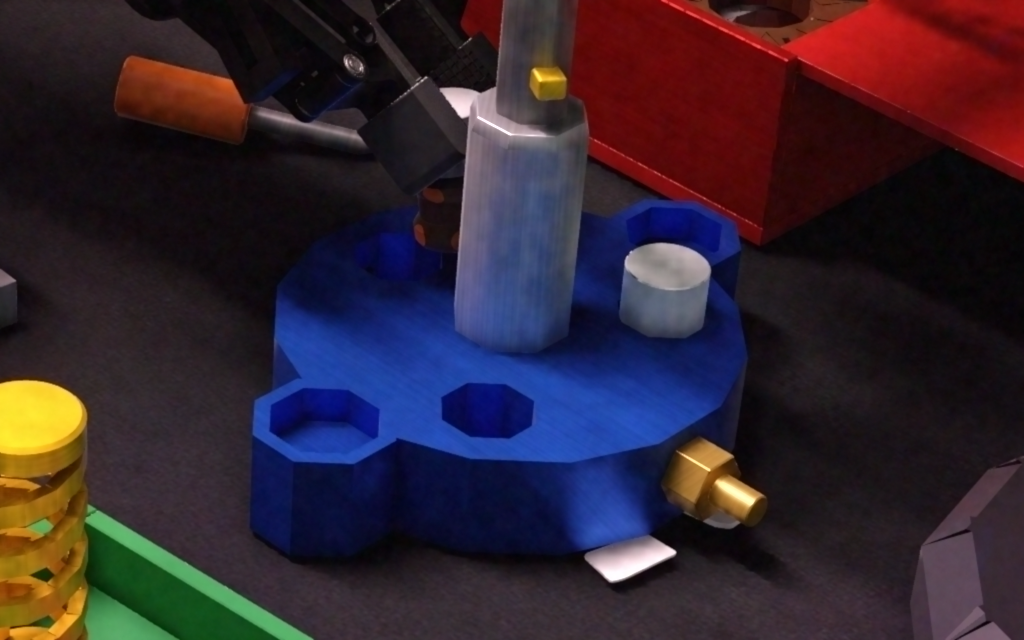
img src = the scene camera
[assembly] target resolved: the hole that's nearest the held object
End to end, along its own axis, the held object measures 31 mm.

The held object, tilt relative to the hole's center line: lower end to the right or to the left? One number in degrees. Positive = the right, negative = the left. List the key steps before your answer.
Lower end at [457, 237]
10 mm back along its center line: [452, 194]
If it were straight, that would be at [460, 197]
The difference has a component of 7.5 px to the left
At about 4.7 px/mm, that's 7.5 / 4.7 = 1.6 mm
Its top leans asin(1.6 / 10) = 9° that way, so its lower end points to the right
Final answer: 9
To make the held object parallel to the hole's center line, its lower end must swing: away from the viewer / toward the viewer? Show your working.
If it were straight, the held object would be seen about 58° from end-on
It's seen about 65° from end-on
Its top leans 65 - 58 = 7° away from the viewer, so its lower end points toward the viewer
Final answer: away
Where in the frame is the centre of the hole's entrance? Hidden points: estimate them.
[398, 256]
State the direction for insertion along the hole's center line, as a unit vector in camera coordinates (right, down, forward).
[-0.08, 0.83, 0.55]
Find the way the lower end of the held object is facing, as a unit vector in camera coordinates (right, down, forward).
[0.08, 0.89, 0.45]
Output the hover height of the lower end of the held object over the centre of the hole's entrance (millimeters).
5.8
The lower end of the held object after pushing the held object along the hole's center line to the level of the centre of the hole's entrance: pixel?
[455, 259]
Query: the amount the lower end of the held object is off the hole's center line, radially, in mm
12.2
